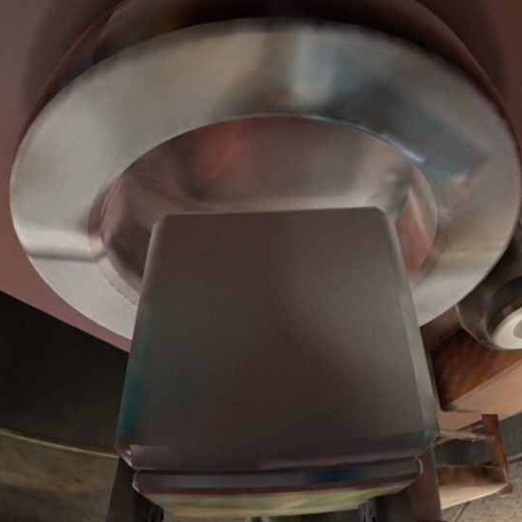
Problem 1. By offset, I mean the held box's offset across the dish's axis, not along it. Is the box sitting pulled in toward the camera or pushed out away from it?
Pulled in toward the camera, 8.1 mm.

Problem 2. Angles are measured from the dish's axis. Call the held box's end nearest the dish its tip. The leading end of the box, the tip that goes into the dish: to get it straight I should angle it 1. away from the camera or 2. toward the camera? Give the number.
1

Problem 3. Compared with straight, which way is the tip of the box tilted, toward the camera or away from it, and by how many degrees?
Toward the camera, 5°
